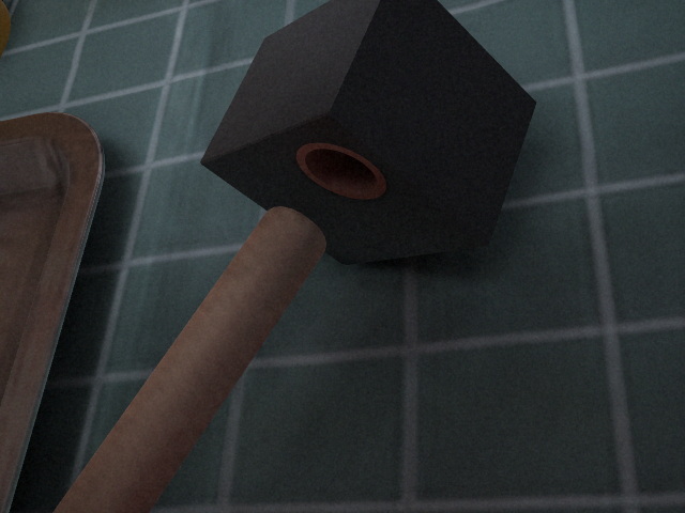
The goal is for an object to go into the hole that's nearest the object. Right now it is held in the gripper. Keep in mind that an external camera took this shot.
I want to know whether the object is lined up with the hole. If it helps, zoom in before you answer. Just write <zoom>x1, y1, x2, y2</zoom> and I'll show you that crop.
<zoom>160, 10, 560, 410</zoom>
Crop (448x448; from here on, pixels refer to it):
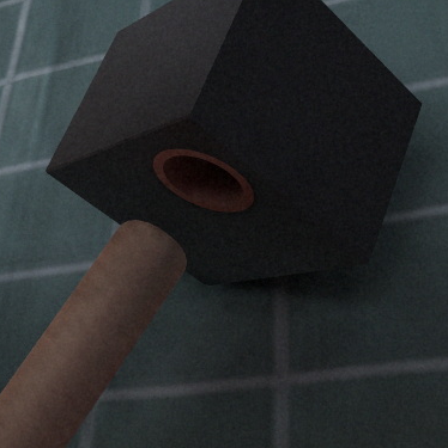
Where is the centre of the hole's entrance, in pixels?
[203, 181]
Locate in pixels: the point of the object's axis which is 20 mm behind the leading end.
[103, 319]
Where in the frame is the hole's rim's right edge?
[242, 199]
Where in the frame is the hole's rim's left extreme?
[163, 164]
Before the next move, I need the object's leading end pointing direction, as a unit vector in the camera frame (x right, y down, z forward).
[0.53, -0.80, 0.27]
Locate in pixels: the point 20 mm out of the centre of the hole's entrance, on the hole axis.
[164, 269]
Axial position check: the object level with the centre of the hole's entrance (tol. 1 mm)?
no
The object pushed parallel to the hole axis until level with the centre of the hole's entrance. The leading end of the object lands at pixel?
[179, 193]
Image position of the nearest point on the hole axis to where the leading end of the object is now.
[183, 227]
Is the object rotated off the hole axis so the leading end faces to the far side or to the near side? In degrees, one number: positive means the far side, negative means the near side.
-7
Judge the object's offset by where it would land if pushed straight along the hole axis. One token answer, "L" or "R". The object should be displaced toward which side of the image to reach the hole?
R
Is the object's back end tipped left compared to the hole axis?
yes
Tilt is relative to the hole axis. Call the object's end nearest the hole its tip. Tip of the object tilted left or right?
Right
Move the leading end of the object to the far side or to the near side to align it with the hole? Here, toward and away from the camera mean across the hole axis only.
near side
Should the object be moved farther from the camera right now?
No
